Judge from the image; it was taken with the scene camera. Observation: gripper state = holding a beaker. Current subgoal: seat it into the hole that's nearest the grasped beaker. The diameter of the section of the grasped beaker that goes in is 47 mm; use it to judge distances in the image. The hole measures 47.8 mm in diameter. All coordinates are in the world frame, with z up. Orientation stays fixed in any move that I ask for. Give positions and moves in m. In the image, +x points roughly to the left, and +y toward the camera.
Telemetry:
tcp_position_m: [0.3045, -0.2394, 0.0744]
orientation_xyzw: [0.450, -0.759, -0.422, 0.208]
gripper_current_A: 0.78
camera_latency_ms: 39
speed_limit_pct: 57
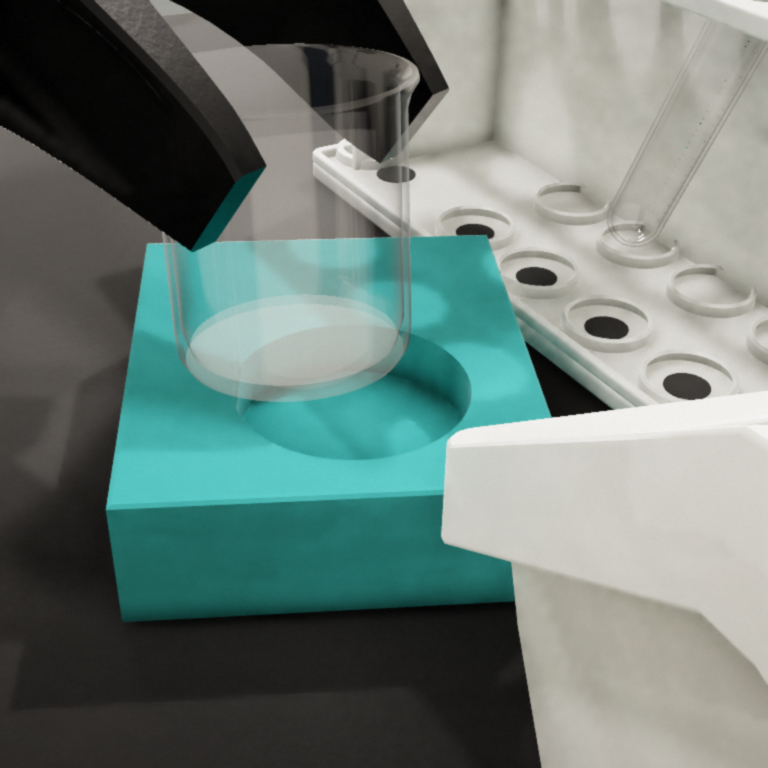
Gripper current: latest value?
0.78 A

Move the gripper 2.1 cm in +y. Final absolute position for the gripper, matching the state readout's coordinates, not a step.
[0.3045, -0.2184, 0.0744]
